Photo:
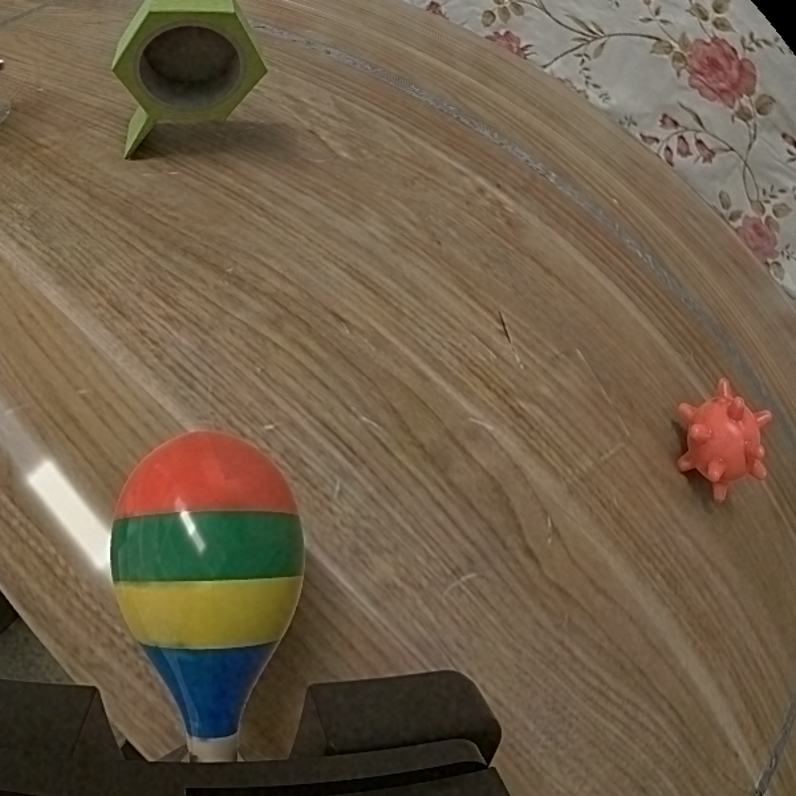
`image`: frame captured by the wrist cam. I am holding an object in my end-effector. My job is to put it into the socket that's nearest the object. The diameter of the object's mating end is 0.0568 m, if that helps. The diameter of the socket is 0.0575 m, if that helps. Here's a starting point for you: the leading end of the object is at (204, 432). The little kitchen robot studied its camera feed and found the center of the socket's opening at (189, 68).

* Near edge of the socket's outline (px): (189, 25)
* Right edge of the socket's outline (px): (240, 68)
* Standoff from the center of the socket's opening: 228.0 mm
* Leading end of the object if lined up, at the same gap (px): (192, 426)
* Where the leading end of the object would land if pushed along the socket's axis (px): (195, 74)
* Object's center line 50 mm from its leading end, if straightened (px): (208, 598)
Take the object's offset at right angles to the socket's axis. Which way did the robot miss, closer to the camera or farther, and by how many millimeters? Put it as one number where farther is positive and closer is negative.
+4.6 mm
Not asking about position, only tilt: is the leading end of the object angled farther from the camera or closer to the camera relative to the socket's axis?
Closer
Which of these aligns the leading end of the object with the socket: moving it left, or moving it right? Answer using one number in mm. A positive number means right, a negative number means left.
-3.4
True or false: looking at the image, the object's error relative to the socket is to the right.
True
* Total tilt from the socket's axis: 7.2 degrees
